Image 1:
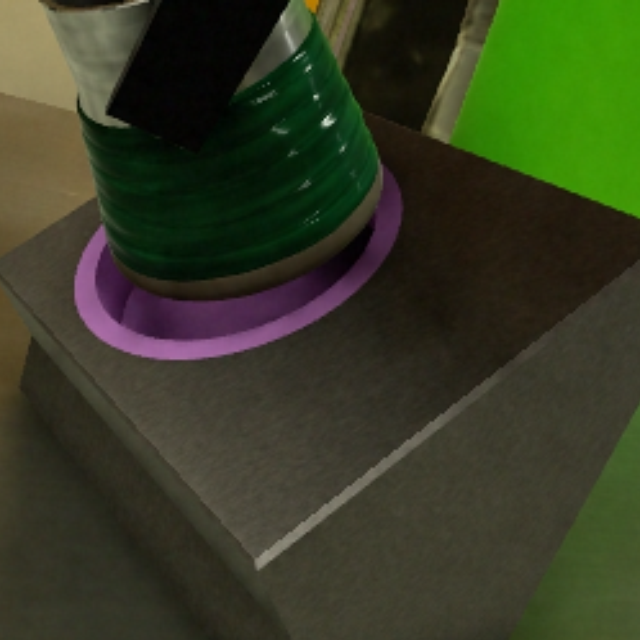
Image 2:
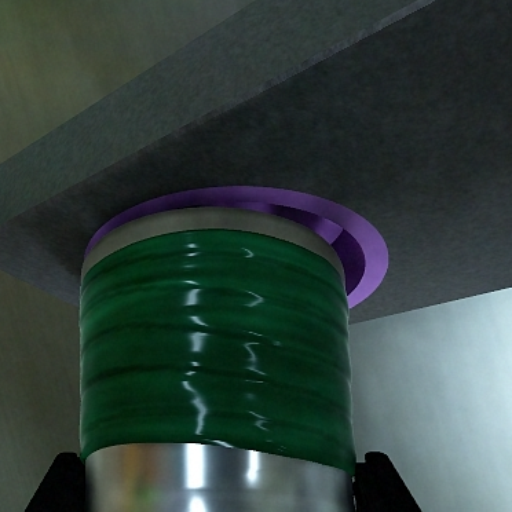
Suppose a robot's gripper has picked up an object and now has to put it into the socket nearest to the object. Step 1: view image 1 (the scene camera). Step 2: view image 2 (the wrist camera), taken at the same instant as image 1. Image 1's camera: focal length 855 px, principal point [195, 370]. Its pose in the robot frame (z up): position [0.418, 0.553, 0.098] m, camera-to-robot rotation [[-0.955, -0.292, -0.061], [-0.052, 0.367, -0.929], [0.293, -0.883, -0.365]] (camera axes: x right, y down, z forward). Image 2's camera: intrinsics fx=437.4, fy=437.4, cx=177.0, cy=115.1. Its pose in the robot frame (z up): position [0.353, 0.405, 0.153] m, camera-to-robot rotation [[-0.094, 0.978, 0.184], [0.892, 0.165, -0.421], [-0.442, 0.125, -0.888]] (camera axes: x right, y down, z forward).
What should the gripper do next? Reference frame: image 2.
Shift the object 5.0 mm right and 3.6 mm farther from the camera. Then slide it straight in.
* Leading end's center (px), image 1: [242, 207]
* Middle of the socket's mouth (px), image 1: [230, 236]
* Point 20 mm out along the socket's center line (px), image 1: [199, 154]
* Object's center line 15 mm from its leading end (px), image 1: [222, 145]
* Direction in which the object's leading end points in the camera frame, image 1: [0.30, 0.68, 0.67]
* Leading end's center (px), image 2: [210, 281]
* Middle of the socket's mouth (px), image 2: [231, 277]
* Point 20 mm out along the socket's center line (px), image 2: [237, 371]
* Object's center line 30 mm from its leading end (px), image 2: [213, 443]
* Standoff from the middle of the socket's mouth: 2.7 mm
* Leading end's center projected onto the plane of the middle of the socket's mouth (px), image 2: [210, 270]
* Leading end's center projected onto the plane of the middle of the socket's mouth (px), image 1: [246, 217]
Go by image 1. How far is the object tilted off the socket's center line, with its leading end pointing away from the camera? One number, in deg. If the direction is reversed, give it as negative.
0
